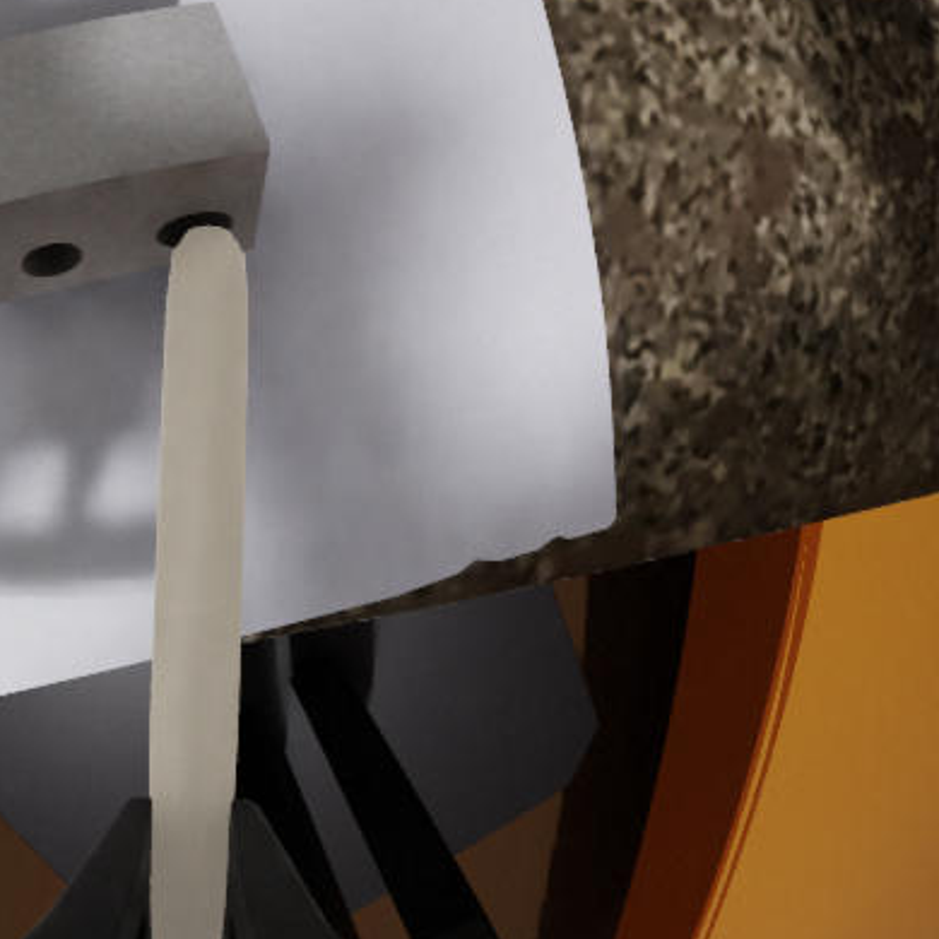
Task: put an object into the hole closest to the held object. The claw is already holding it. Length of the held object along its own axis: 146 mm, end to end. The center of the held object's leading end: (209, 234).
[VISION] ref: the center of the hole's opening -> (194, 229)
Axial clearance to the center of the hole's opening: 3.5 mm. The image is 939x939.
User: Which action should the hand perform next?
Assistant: Tilt the object's tail end 15° to the right and 3° away from the viewer, pivoting on its leading end. Shift the object 2.0 mm to the left and 3.4 mm away from the viewer. Then push it straight in.
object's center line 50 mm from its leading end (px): (200, 545)
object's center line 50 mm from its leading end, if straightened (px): (294, 537)
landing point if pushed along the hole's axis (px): (203, 216)
